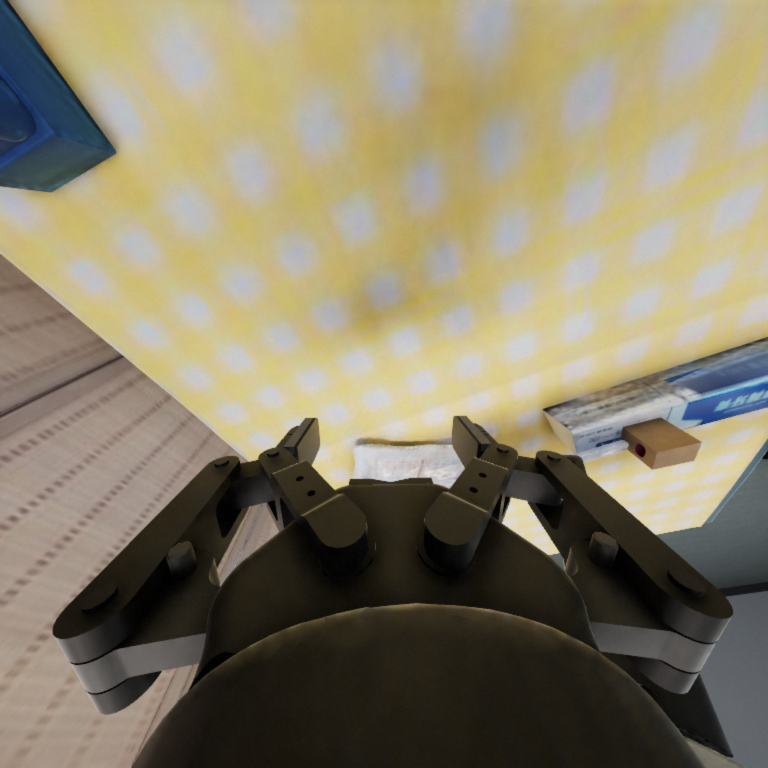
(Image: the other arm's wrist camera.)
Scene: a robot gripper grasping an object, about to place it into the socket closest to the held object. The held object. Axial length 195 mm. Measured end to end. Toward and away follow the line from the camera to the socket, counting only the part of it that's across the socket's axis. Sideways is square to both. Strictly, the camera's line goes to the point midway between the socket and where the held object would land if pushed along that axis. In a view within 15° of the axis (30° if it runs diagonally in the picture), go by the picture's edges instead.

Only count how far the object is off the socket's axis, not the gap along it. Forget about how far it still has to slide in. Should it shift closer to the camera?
Yes

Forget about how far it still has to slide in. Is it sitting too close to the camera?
No

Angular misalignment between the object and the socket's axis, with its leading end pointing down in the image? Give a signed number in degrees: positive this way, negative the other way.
-2.3

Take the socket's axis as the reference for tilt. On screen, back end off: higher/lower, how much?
Lower, 2.3°
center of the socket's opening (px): (640, 450)
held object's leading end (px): (627, 444)
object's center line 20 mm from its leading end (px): (608, 449)
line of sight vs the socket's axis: 59.5°
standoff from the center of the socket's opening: 3 mm
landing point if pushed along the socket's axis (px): (630, 443)
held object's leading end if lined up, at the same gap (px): (637, 451)
